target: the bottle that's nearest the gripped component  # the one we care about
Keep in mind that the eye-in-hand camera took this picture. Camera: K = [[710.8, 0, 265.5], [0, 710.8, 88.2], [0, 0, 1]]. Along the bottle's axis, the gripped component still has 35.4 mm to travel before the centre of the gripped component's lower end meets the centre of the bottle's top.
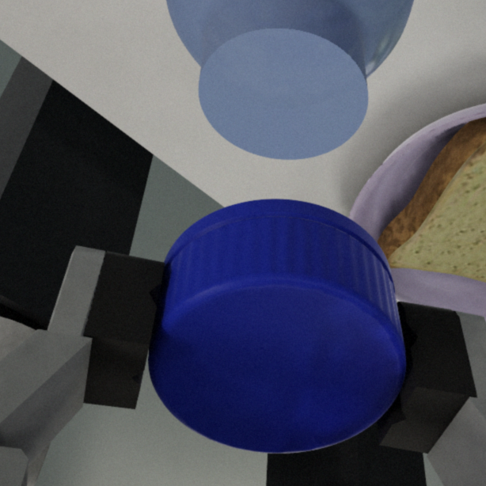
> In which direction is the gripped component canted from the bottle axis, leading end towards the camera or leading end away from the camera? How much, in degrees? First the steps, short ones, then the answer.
If it were straight, the gripped component would be seen about 56° from end-on
It's seen about 44° from end-on
Its rear end leans 56 - 44 = 12° towards the camera, so its leading end points away from the camera
Answer: 12° away

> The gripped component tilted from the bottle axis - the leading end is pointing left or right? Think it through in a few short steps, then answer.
Leading end at (275, 290)
10 mm back along its center line: (275, 335)
If it were straight, that would be at (273, 343)
The difference has a component of 2.3 px right
At about 6.14 px/mm, that's 2.3 / 6.14 = 0.4 mm
Its rear end leans asin(0.4 / 10) = 2° that way, so its leading end points left
Answer: left

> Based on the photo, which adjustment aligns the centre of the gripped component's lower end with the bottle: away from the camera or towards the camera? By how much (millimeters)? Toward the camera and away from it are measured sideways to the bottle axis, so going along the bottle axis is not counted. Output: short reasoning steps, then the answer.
Leading end at (275, 290), bottle at (282, 99)
Gap along the axis ≈ 35.4 mm
Pushed straight on, it lands at (282, 147)
Its miss has a component of 48.3 px away from the camera
Scale that way ≈ 3.56 px/mm
Offset = 48.3 / 3.56 = 13.6 mm
Answer: 13.6 mm towards

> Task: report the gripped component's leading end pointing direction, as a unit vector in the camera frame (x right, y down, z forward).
[0.01, -0.47, 0.88]

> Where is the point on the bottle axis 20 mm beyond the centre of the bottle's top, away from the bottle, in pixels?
(278, 172)

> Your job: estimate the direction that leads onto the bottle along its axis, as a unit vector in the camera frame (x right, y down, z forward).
[0.05, -0.64, 0.77]

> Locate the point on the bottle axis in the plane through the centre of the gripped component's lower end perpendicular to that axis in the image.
(275, 241)
